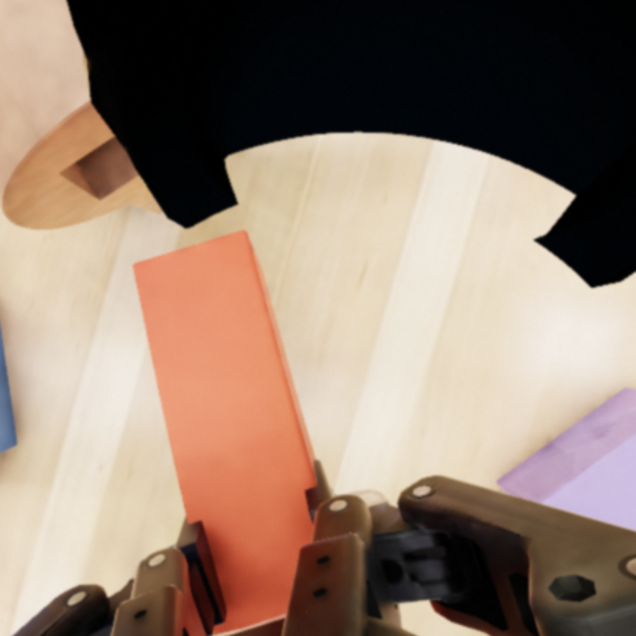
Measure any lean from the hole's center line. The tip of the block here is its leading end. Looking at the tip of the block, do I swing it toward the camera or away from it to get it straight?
Toward
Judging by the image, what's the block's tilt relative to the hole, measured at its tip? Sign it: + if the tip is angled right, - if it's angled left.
17°
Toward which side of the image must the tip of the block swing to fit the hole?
Left
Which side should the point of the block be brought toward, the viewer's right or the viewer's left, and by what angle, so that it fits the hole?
The viewer's left, 17°
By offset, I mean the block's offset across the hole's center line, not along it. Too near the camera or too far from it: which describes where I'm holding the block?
Too far from it.
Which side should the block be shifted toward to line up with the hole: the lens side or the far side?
the lens side
